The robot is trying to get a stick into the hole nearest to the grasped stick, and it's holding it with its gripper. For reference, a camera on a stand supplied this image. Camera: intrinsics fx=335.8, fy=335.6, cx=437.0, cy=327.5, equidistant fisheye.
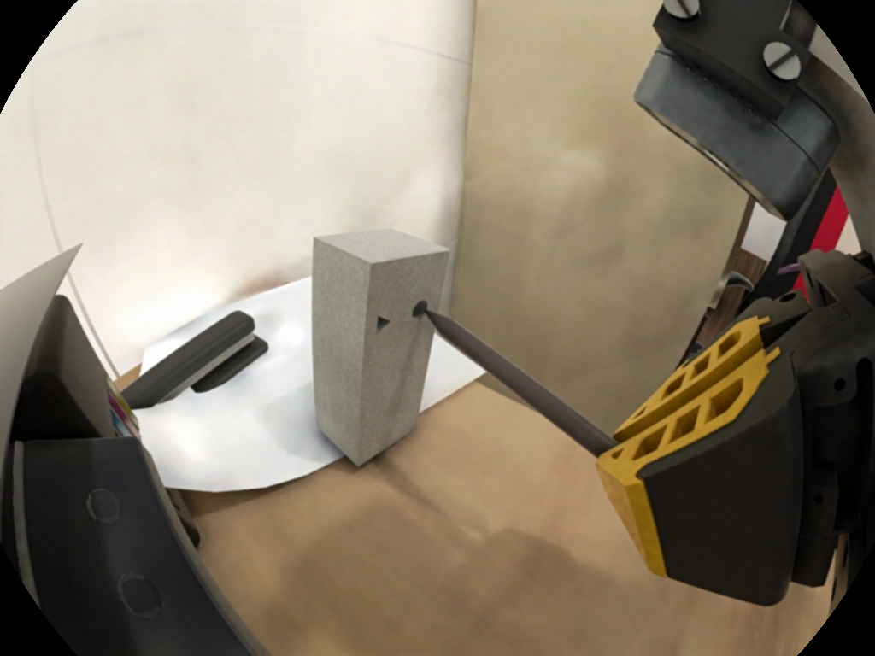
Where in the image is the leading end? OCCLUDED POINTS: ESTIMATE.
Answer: (423, 309)
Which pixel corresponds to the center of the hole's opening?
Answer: (420, 310)
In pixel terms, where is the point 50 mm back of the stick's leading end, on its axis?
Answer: (512, 377)
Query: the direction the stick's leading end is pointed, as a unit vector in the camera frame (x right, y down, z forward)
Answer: [-0.66, -0.52, 0.55]
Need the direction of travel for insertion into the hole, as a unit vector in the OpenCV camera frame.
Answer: [-0.76, -0.41, 0.50]
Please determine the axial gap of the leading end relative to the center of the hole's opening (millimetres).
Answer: 0 mm
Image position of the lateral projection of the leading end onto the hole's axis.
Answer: (420, 310)
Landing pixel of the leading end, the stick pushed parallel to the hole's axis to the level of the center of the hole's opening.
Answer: (423, 309)
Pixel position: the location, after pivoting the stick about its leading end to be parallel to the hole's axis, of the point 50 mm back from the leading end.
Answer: (524, 362)
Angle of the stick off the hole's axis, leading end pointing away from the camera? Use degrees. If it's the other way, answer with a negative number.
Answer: 3.8
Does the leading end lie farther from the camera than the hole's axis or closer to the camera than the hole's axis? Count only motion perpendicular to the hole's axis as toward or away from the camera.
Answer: farther
